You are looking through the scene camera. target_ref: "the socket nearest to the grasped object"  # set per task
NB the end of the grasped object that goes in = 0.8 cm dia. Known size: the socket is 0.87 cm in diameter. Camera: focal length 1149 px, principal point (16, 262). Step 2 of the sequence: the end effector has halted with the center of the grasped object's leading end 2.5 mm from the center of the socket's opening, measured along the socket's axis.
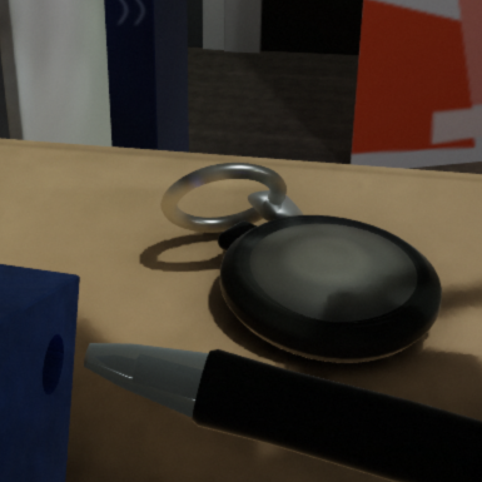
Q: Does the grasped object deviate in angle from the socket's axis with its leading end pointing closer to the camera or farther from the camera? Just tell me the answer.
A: closer
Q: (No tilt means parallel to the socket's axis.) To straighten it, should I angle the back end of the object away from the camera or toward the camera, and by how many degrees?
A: Toward the camera, 7 degrees
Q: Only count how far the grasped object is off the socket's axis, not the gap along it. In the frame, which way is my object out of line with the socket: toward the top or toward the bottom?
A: top
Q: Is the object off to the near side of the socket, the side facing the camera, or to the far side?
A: far
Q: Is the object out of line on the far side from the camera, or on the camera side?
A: On the far side from the camera, 7.5 mm.
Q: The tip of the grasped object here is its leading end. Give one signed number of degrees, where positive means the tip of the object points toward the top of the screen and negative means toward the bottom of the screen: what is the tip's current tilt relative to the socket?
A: 5
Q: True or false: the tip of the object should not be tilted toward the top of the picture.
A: True
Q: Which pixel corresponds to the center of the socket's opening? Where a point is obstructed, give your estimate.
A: (53, 364)
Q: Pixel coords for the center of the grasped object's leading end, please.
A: (87, 354)
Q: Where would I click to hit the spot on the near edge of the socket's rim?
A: (43, 363)
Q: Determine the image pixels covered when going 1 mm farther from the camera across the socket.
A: 2.2
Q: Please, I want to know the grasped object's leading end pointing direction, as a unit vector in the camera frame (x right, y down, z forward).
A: [-0.94, -0.24, 0.24]
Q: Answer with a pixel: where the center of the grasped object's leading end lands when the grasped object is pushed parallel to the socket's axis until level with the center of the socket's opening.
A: (71, 352)
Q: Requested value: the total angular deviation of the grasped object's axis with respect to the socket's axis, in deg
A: 9
